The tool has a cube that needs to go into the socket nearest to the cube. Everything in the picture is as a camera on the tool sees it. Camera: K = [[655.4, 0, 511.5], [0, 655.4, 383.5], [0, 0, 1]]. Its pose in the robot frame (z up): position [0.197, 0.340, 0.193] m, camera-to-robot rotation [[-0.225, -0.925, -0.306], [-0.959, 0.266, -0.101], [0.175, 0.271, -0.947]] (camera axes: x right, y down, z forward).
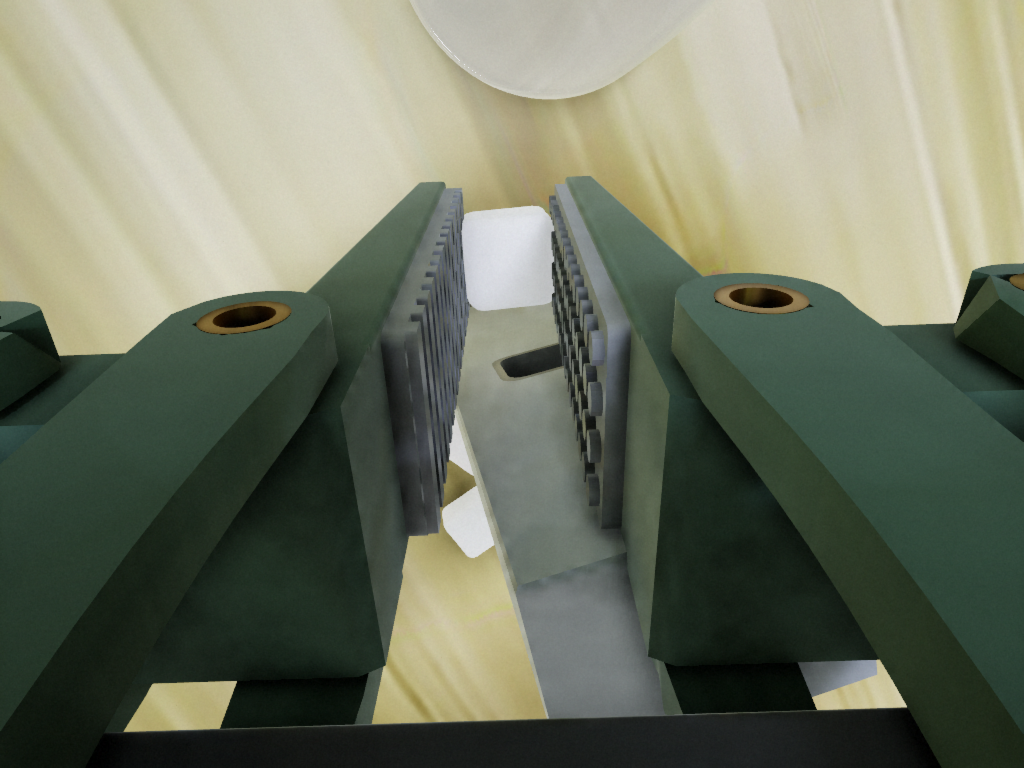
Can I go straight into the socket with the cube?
No. Tilt the cube's rear end 8° to the left and 6° away from the viewer, pivoting on its leading end. Roll it 5° anticlockwise, as seen from its rear end. Move the cube 5 mm to the right and 2 mm away from the viewer. Then guide it straight in.

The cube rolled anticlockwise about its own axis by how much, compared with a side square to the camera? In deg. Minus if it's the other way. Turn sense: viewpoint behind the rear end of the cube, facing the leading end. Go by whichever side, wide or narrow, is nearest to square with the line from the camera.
5

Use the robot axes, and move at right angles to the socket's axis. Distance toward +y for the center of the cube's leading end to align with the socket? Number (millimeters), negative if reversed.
-5

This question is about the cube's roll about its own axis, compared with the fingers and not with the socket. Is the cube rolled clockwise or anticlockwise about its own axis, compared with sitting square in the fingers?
Anticlockwise

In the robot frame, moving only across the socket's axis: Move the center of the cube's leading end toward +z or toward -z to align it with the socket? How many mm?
-z, 1 mm

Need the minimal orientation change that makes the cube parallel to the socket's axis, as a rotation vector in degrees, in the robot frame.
[0, 7, 7]
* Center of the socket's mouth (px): [549, 357]
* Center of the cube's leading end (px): [511, 301]
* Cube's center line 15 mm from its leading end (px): [504, 218]
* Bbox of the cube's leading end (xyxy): [468, 289, 556, 314]
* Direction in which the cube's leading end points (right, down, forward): [0.08, 0.91, 0.41]
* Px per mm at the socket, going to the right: 5.2
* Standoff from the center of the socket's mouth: 13 mm
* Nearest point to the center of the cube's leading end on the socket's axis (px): [535, 293]
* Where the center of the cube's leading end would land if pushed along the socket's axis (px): [526, 365]
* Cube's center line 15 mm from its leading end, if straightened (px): [492, 219]
